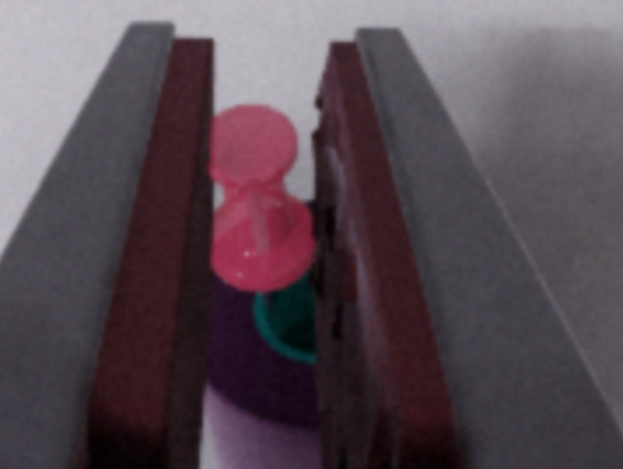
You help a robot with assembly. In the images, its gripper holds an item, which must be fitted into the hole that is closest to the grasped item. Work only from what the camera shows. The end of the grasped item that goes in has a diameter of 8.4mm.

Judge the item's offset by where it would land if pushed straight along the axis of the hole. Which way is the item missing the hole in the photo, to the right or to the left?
It's missing it to the left.

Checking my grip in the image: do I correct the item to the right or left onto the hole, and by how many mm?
Right, 4.1 mm

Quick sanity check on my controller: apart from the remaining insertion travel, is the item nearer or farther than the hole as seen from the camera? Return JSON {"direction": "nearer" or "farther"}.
{"direction": "nearer"}
